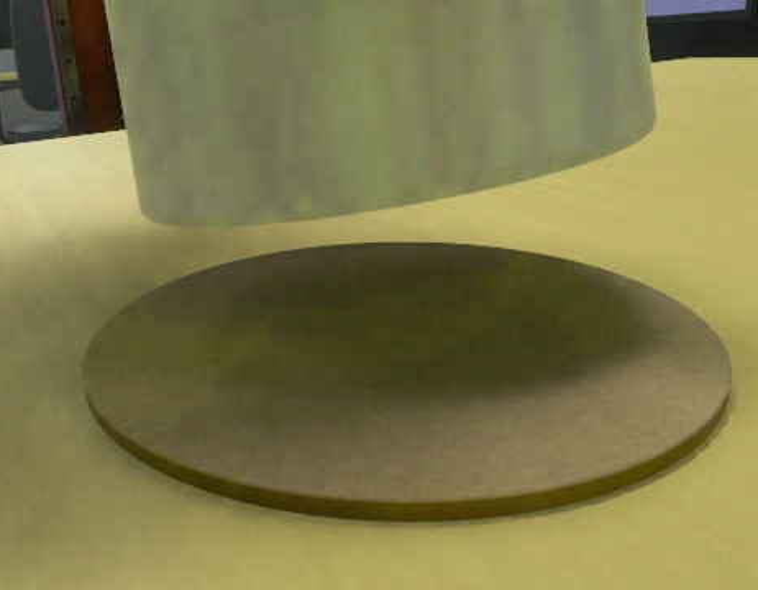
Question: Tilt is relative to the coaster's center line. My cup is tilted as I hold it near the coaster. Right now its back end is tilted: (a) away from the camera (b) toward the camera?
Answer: a
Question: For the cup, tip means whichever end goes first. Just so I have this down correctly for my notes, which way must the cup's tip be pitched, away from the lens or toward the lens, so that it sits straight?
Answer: Away
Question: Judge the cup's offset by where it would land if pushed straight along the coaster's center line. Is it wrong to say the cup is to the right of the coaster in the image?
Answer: No
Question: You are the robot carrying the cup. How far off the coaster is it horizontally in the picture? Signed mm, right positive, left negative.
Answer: +0.7 mm
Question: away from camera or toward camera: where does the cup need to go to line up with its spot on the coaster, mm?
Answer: toward camera, 15.1 mm
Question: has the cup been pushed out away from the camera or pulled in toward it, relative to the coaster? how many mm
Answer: pushed out away from the camera, 15.1 mm
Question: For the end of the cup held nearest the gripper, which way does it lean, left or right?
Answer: left
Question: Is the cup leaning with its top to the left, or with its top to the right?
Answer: Top to the left
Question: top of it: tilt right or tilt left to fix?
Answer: right
